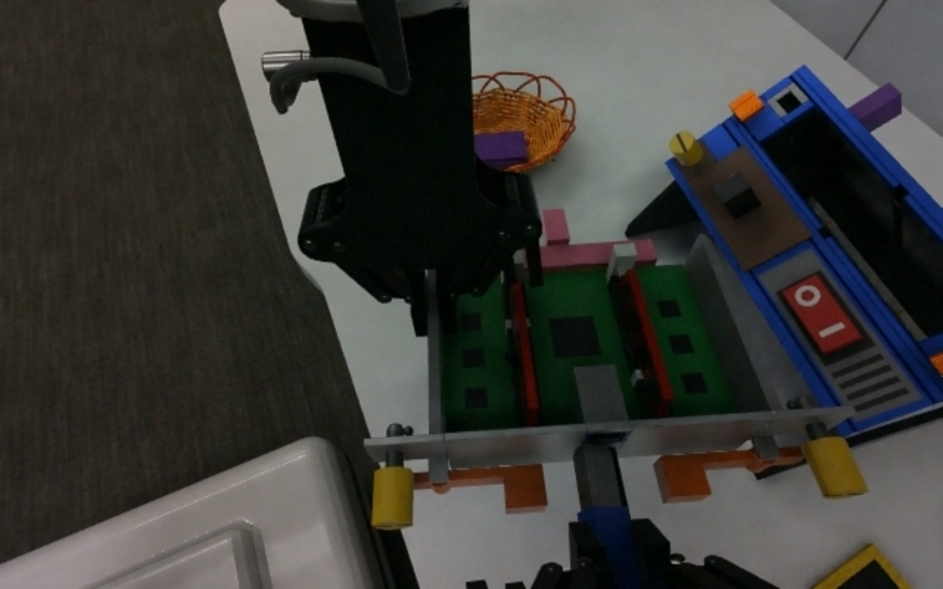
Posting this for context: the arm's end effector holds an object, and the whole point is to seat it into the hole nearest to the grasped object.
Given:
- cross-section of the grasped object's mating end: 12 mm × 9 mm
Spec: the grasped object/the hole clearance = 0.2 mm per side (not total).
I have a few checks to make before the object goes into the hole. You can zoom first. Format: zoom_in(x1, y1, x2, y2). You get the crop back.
zoom_in(490, 380, 690, 580)
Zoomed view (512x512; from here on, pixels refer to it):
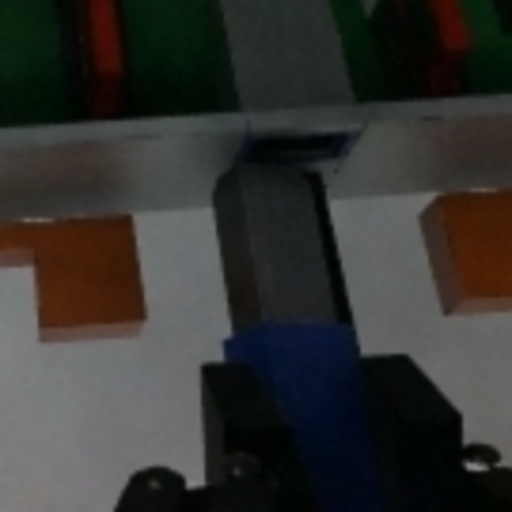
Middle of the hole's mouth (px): x=296, y=149
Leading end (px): x=257, y=171
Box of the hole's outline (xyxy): [247, 135, 347, 163]
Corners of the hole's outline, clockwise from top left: x=258, y=140, x=347, y=135, x=332, y=157, x=247, y=163
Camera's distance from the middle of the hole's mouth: 21.1 cm
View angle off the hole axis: 73°
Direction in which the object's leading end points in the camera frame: [-0.04, -0.82, 0.58]
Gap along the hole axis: 2.6 mm
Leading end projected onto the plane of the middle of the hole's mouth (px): x=253, y=154
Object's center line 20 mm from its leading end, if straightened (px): x=283, y=310

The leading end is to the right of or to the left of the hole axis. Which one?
Left

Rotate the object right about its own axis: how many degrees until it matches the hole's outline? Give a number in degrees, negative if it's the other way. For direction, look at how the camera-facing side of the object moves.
-21

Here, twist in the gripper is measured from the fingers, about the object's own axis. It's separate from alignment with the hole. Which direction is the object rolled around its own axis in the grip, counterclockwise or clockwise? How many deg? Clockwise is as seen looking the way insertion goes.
21° clockwise

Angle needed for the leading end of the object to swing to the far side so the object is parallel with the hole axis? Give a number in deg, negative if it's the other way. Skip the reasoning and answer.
-1
